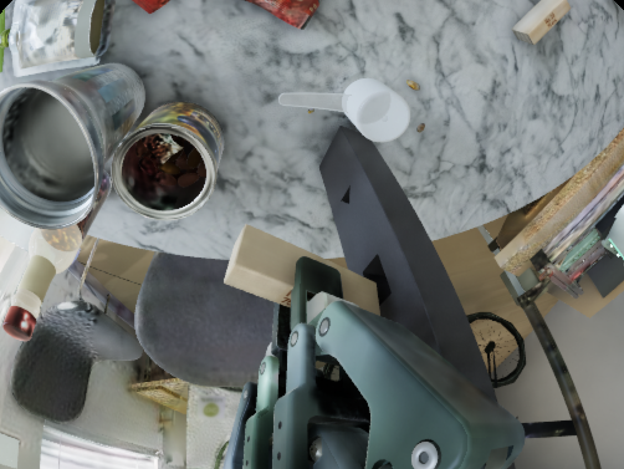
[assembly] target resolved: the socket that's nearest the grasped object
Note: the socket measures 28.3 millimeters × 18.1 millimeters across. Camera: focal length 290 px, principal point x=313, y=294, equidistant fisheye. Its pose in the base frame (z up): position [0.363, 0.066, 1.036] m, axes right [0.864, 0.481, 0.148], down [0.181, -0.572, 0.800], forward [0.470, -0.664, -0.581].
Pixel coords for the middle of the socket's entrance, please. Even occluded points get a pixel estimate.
x=375, y=282
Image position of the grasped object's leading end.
x=370, y=308
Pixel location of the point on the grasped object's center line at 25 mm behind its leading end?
x=331, y=291
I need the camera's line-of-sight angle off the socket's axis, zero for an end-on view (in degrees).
55
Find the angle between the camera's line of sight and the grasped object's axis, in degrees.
55
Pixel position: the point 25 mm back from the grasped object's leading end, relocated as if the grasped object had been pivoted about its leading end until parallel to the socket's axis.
x=327, y=303
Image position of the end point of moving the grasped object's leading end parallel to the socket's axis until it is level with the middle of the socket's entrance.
x=382, y=309
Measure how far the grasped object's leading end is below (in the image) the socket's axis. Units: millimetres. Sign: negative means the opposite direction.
+14
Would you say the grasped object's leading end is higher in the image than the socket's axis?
no
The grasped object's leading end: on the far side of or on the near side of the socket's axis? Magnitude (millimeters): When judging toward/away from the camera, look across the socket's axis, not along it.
10 mm to the near side
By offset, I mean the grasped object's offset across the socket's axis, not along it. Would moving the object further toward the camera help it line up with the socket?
No
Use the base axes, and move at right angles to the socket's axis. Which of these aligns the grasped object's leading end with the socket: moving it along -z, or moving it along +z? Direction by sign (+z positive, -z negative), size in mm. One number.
-18
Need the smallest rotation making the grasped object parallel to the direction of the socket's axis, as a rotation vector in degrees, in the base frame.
[-1, 9, 10]
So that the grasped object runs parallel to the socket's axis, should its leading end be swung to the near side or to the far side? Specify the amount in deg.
1 degree to the near side
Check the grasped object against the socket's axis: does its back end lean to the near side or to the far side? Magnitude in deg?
1 degree to the near side
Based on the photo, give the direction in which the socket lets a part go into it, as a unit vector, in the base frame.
[0.99, 0.12, 0.00]
